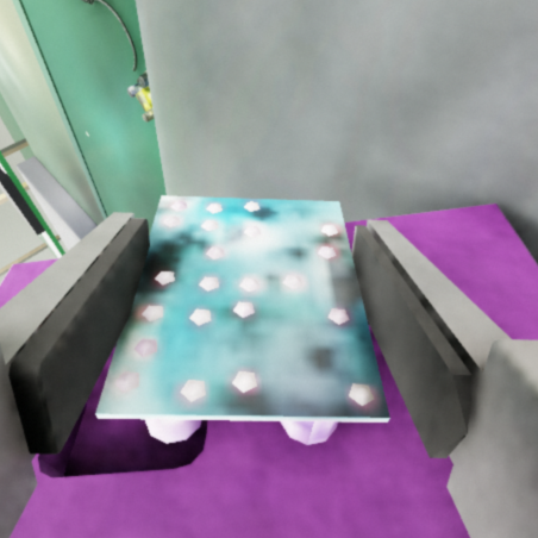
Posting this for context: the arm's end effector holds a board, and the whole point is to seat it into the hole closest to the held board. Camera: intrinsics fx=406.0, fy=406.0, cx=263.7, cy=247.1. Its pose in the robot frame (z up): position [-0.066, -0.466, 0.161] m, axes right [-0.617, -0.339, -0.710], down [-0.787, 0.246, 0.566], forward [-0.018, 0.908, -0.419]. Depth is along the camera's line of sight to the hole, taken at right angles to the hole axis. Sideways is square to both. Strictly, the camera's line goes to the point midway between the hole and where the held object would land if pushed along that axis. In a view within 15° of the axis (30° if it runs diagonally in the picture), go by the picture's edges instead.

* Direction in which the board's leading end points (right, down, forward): [-0.04, 0.73, 0.68]
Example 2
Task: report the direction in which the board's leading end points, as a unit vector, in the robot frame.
[-0.56, 0.81, 0.16]
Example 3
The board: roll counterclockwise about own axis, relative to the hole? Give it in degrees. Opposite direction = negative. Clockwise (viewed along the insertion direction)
0
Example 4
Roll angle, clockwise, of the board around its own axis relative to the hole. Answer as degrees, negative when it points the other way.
0
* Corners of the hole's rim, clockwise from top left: (101, 291), (222, 277), (202, 468), (29, 478)
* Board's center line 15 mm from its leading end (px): (247, 287)
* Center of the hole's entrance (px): (141, 361)
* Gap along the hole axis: 7.9 mm
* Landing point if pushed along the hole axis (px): (252, 352)
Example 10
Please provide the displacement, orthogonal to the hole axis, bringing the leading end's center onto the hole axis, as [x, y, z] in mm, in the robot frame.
[13.9, 12.8, 19.3]
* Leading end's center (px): (245, 333)
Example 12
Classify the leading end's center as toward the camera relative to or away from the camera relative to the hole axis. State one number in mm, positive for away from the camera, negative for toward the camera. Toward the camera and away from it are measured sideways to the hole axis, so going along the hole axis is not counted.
-13.8
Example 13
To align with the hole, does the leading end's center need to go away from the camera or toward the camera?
Away
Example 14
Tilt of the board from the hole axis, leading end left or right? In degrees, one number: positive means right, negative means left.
-11
